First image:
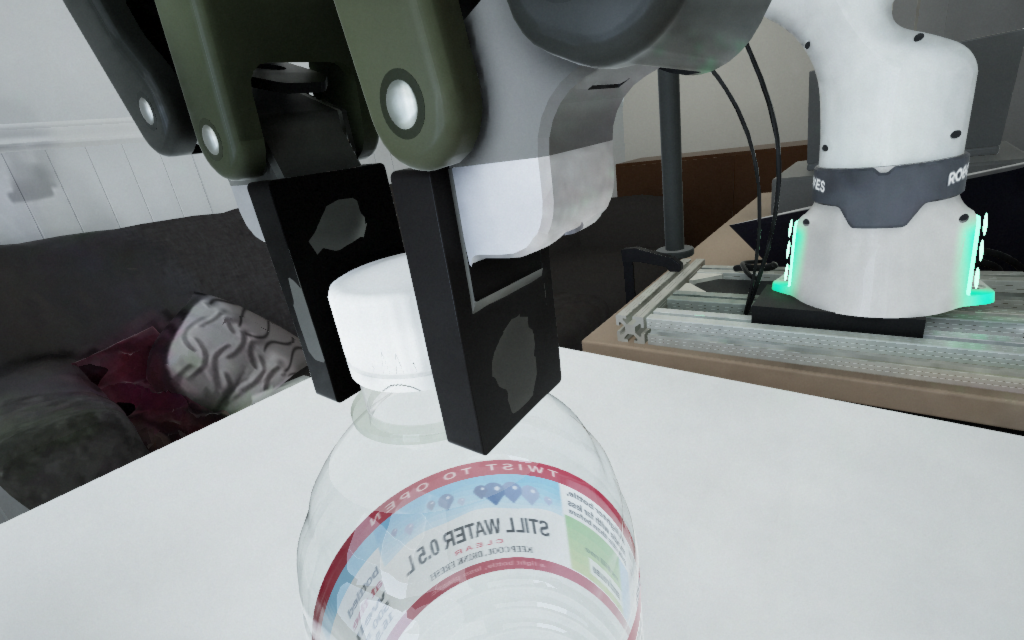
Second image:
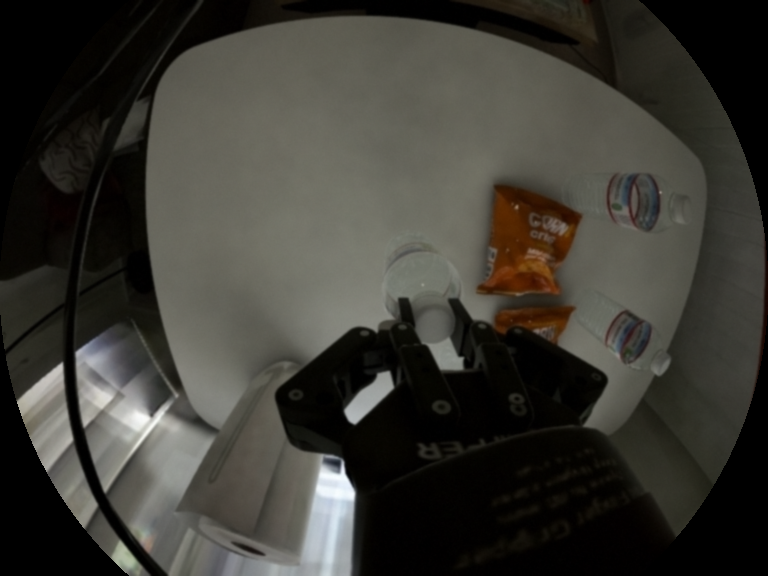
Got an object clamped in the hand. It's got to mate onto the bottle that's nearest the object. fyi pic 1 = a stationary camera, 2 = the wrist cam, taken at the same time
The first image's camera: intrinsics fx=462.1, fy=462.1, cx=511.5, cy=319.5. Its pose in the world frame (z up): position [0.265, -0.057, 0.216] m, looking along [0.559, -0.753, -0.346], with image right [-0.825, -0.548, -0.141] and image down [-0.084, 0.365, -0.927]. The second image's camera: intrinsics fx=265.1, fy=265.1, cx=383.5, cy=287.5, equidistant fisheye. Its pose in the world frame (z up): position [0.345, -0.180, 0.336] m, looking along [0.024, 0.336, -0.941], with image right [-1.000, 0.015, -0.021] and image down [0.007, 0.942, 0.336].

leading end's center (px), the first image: (434, 348)
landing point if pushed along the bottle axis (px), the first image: (441, 379)
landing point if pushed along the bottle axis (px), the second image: (427, 310)
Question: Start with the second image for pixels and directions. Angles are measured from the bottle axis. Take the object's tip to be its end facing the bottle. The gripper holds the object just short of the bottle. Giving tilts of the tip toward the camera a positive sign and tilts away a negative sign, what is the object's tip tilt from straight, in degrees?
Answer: +1.9°
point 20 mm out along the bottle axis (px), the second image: (433, 326)
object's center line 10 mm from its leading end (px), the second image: (431, 321)
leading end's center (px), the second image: (429, 314)
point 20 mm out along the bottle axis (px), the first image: (412, 274)
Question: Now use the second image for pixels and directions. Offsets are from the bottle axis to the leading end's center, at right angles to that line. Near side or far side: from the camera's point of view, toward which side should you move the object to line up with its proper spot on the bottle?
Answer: Far side
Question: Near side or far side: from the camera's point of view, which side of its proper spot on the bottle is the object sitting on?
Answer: Near side
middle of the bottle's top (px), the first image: (437, 385)
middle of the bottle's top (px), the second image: (428, 312)
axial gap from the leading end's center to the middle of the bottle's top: 6 mm
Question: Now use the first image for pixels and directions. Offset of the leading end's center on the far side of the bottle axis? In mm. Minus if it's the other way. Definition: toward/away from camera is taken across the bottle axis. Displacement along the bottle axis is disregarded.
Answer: 2
